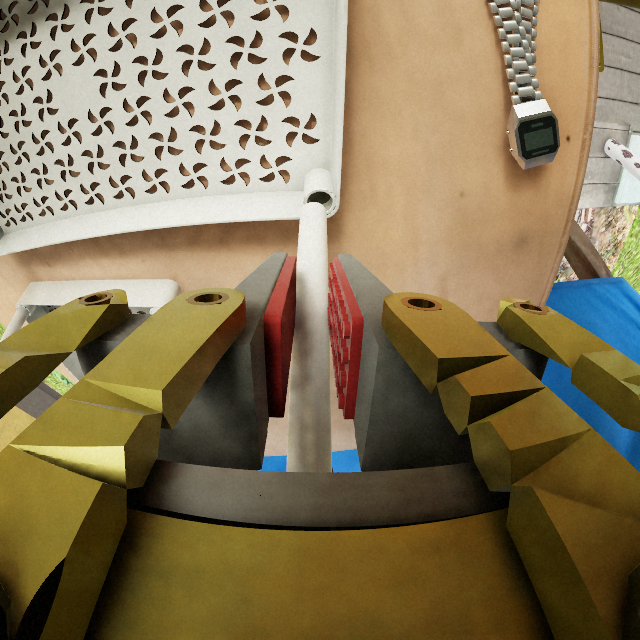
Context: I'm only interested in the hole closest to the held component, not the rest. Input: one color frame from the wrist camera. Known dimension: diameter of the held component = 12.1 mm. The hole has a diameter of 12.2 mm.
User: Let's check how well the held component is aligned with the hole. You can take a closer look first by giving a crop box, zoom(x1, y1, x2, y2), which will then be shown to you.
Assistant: zoom(260, 170, 360, 270)
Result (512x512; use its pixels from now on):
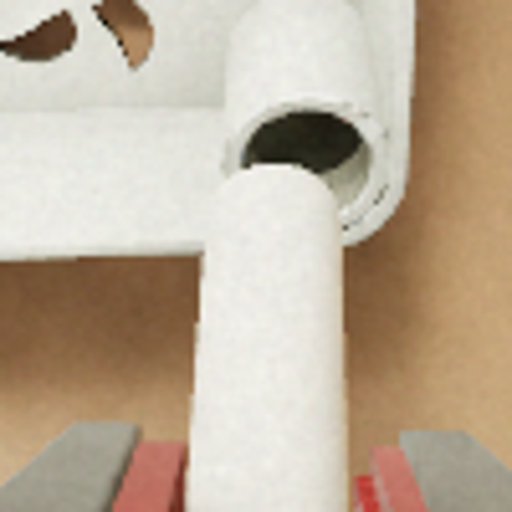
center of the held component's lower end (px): (273, 217)
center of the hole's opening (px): (306, 168)
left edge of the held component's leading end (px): (207, 218)
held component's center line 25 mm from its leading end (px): (269, 393)
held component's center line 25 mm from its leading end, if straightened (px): (276, 381)
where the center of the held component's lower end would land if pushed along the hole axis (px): (273, 170)
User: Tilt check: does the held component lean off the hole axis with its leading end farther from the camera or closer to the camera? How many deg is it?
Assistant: closer, 3°
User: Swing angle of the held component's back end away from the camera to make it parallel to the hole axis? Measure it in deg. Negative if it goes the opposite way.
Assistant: -3
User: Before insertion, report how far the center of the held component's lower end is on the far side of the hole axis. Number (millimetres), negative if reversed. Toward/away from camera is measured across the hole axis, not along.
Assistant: 0
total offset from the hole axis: 3 mm
